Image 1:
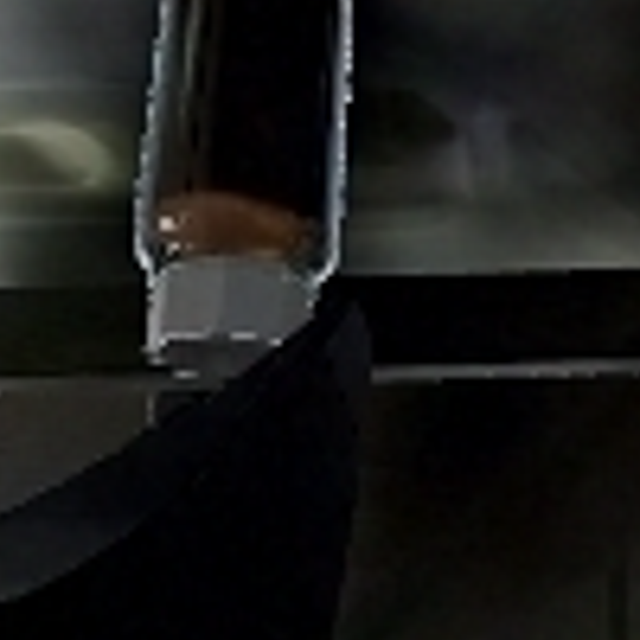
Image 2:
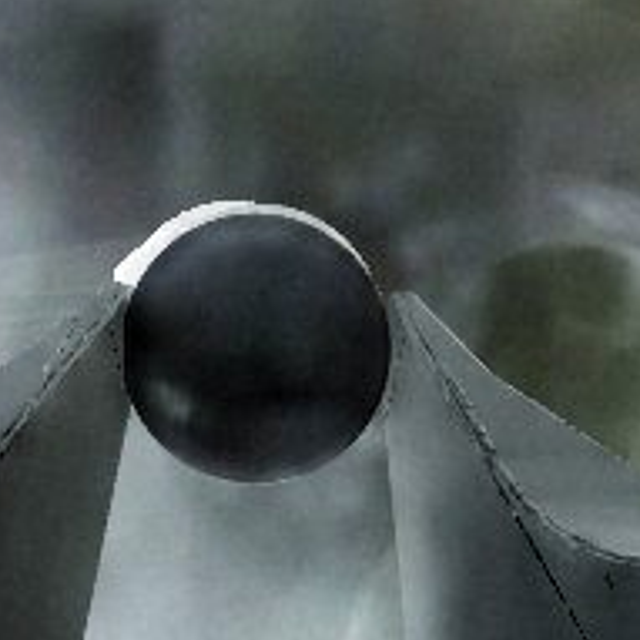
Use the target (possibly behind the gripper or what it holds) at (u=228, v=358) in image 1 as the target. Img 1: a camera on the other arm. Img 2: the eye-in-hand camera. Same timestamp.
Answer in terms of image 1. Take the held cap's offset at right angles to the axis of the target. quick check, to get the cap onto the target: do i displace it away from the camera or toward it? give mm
toward the camera, 10 mm
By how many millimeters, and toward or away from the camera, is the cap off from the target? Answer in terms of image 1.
10 mm away from the camera.
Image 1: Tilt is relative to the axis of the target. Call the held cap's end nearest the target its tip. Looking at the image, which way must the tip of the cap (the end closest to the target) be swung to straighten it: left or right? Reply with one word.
left
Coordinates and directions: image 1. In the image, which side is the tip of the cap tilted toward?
Right
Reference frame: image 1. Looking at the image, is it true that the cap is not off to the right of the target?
No
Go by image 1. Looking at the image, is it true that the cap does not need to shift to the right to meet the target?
Yes
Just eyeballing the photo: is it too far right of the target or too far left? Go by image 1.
It's too far right.
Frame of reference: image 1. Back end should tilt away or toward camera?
toward
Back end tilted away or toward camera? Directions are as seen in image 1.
away
